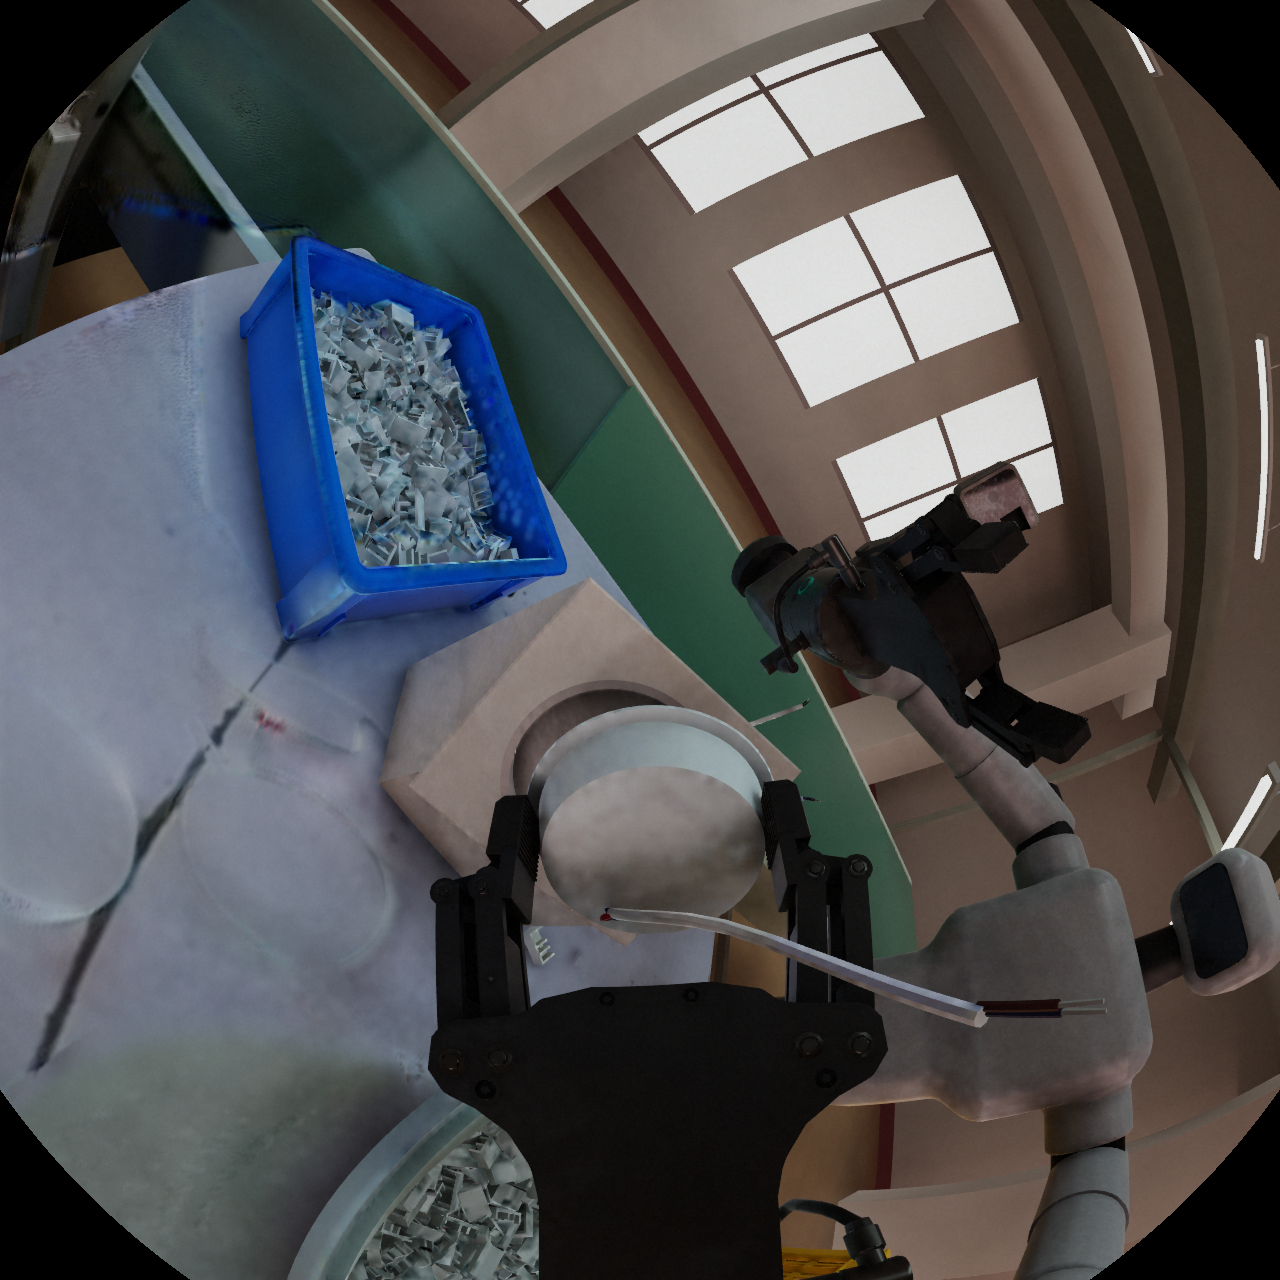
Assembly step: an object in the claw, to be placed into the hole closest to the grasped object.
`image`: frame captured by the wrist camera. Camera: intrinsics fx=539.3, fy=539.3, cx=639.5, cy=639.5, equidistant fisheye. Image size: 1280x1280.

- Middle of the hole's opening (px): [610, 788]
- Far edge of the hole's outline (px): [630, 872]
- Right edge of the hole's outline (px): [708, 765]
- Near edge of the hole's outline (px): [587, 691]
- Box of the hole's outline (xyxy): [509, 689, 709, 874]
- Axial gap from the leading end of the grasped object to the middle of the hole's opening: 45.0 mm
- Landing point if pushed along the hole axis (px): [636, 768]
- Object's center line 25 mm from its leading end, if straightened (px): [664, 856]

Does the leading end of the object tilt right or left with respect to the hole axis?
Right

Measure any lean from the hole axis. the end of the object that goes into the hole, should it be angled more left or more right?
left

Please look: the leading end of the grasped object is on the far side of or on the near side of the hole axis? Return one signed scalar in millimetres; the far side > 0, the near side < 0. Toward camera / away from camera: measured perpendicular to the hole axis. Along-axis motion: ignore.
-5.4

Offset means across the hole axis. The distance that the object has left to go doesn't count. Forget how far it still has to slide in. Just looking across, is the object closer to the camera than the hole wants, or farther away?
closer

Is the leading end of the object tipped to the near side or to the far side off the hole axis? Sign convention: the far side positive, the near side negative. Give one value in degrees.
-11

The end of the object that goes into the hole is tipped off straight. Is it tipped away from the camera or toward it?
toward
